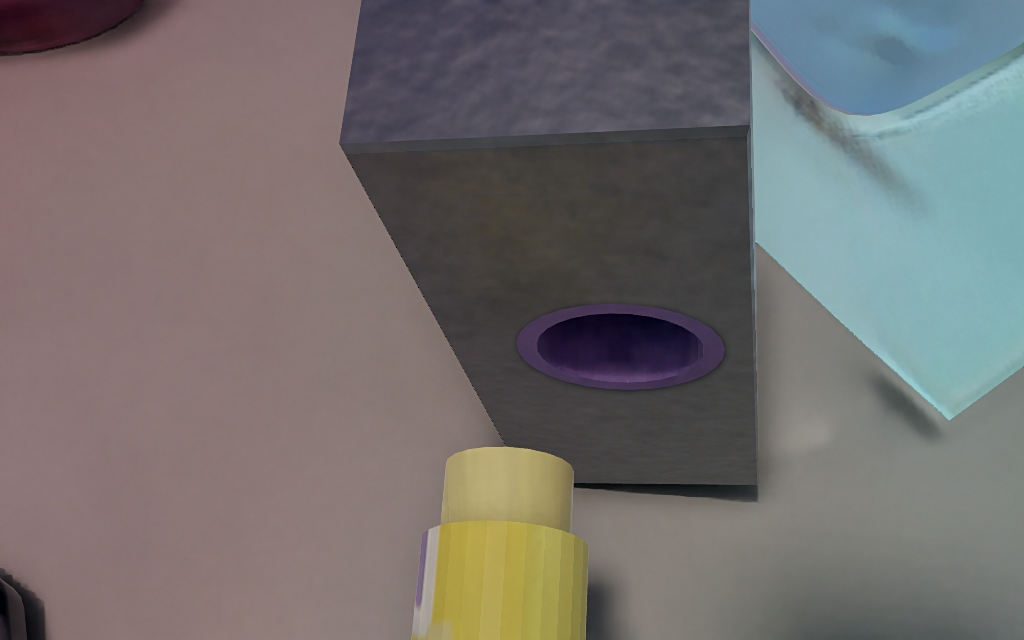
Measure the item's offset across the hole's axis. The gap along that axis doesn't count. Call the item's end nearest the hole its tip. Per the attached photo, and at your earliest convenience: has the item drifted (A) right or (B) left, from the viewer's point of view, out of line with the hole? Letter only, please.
B
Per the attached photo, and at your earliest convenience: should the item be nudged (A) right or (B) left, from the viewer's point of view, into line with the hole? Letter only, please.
A
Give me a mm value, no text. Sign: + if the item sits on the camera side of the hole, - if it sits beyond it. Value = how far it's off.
-2.6
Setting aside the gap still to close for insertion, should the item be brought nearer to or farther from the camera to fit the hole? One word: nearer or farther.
nearer
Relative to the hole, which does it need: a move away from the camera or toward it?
toward
